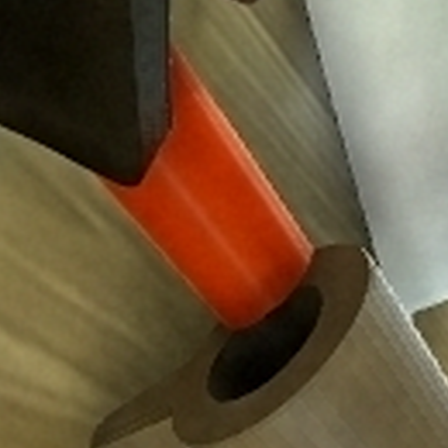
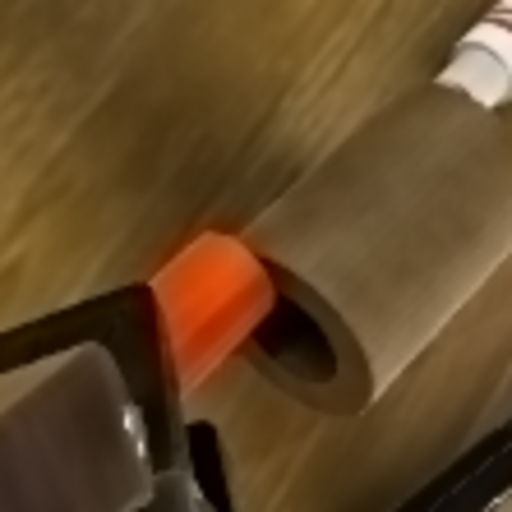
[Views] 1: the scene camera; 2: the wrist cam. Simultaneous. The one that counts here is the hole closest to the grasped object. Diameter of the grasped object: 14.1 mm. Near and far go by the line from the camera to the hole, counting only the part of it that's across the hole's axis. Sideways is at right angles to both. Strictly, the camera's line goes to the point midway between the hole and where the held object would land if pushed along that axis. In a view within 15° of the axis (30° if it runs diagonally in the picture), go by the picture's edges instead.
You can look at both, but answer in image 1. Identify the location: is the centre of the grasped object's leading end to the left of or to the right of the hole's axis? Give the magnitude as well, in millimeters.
4.6 mm right

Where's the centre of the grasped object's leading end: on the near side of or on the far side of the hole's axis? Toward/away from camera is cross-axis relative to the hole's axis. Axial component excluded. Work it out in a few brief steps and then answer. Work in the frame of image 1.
Image 1: leading end at (268, 286), hole at (262, 342)
Image 2: leading end at (236, 272), hole at (288, 336)
Let g be the gap along the axis, d the offset away from image 1's camera, and s the offset to the right in image 1
s ≈ 4.6 mm
In image 1 it looks 4.1 mm out along the axis: 0.92 g + 0.38 d - 0.01 s = 4.1
In image 2 it looks -11.2 mm across the axis (right is positive): -0.99 d - 0.17 s = -11.2
Solving: g = 0.2 mm, d = 10.5 mm
Answer: Far side
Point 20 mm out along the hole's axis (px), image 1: (124, 179)
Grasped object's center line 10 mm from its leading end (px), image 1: (211, 214)
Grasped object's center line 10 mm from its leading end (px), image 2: (188, 317)
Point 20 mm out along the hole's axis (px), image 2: (194, 430)
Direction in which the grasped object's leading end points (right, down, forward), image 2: [0.64, -0.64, 0.42]
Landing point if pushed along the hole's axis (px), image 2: (237, 272)
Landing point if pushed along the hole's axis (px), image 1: (268, 287)

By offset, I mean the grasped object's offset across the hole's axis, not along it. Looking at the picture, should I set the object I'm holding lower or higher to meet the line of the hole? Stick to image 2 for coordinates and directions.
lower

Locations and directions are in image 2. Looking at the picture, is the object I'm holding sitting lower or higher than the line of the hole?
higher
